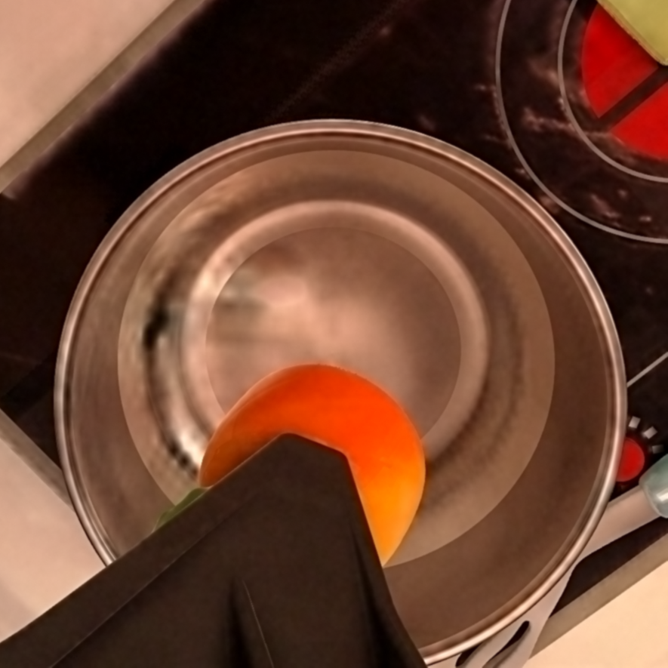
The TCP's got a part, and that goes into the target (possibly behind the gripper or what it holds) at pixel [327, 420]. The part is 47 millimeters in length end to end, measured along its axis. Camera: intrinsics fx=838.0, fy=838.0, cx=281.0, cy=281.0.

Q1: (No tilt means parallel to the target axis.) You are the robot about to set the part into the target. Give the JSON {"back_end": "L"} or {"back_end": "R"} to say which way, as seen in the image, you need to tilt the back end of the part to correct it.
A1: {"back_end": "R"}

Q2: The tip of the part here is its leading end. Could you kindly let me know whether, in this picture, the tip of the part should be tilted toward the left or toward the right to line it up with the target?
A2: The tip should be tilted toward the left.

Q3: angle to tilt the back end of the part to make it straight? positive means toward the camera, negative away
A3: +8°

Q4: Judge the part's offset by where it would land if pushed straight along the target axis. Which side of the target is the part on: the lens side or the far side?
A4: the far side

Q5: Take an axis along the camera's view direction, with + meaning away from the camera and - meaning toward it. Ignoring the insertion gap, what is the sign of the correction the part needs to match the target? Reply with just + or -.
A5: -

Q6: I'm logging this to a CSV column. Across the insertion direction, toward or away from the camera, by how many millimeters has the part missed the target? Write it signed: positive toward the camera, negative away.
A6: -0.8

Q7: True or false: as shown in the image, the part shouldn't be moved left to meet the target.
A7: False

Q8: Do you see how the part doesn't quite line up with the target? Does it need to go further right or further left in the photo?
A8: It needs to go further left.

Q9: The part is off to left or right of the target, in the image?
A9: Right
